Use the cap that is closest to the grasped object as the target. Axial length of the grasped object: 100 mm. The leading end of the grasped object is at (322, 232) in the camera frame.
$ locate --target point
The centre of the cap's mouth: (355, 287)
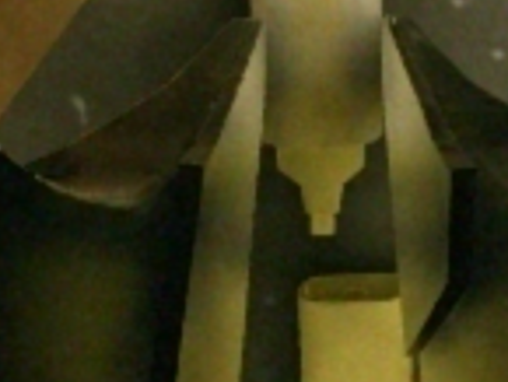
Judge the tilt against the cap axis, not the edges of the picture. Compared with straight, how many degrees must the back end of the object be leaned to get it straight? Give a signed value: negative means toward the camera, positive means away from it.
+11°

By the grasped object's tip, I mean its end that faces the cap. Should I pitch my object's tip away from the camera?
No.

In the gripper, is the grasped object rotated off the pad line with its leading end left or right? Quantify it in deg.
1° right

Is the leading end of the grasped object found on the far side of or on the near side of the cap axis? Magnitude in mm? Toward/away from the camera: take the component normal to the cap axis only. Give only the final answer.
6.5 mm to the near side

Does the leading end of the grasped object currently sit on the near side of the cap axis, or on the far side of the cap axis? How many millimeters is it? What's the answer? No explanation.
6.5 mm to the near side

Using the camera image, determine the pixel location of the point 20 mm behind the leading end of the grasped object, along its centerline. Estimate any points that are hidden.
(320, 144)

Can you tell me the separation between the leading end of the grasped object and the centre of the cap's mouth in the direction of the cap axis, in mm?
15.3

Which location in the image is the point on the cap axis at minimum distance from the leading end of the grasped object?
(353, 221)

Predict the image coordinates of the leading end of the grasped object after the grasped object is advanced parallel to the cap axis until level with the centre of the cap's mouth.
(324, 301)
